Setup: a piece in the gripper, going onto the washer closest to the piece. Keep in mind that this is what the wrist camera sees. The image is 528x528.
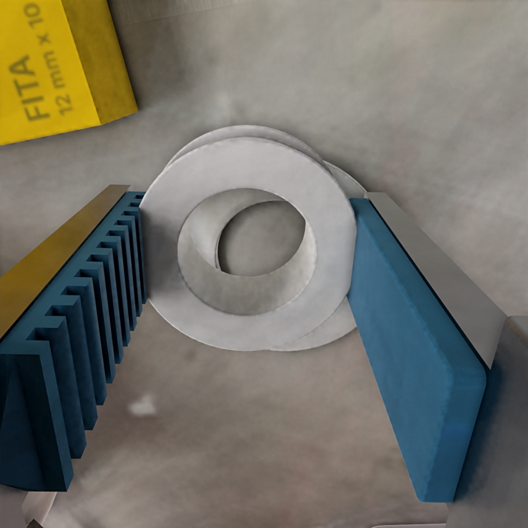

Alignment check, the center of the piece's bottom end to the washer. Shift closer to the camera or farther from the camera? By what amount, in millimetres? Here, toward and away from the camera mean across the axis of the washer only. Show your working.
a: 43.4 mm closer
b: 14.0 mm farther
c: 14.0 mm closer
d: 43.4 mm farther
Leading end at (247, 224), washer at (279, 261)
Gap along the axis ≈ 17.9 mm
Pushed straight on, it lands at (256, 198)
Its miss has a component of 57.3 px closer to the camera
Scale that way ≈ 4.09 px/mm
Offset = 57.3 / 4.09 = 14.0 mm
=> b
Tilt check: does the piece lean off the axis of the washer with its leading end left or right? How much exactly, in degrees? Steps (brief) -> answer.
Leading end at (247, 224)
10 mm back along its center line: (246, 243)
If it were straight, that would be at (241, 243)
The difference has a component of 5.7 px right
At about 5.85 px/mm, that's 5.7 / 5.85 = 1.0 mm
Its tail end leans asin(1.0 / 10) = 6° that way, so its leading end points left
=> Left, 6°
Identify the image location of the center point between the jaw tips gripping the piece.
(247, 235)
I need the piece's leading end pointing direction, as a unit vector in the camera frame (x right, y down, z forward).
[-0.02, -0.40, 0.92]
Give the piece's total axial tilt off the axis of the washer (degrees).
6°
